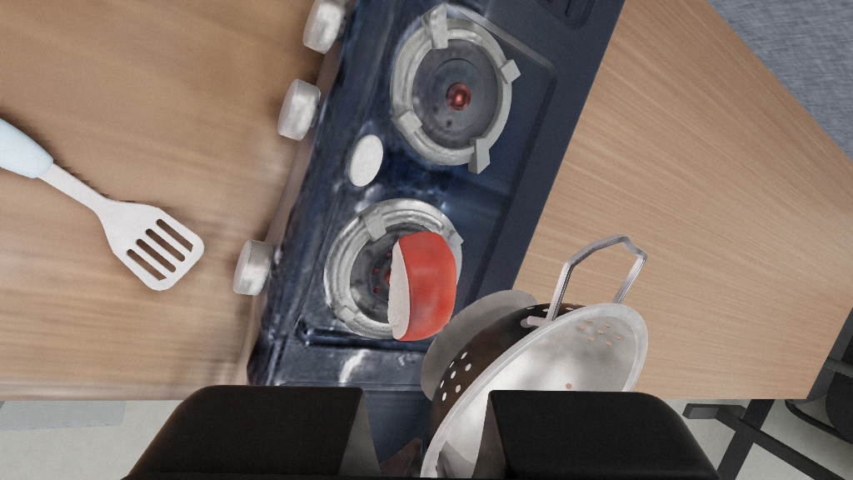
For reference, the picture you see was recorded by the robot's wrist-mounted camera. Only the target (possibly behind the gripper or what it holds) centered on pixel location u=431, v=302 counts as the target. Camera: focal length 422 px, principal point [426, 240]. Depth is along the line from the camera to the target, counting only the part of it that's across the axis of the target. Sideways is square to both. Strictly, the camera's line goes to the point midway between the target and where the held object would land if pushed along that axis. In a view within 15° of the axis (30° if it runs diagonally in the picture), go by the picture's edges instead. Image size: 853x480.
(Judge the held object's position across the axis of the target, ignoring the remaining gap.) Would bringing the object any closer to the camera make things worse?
No
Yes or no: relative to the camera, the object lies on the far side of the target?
Yes
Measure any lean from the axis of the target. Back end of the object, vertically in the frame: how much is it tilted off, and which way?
7°, down
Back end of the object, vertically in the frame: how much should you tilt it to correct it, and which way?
7°, up
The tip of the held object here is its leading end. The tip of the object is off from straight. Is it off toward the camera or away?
toward
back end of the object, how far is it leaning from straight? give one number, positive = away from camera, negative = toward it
+9°
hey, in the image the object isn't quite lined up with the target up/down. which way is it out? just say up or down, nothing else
down
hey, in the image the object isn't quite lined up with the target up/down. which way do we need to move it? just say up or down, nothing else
up
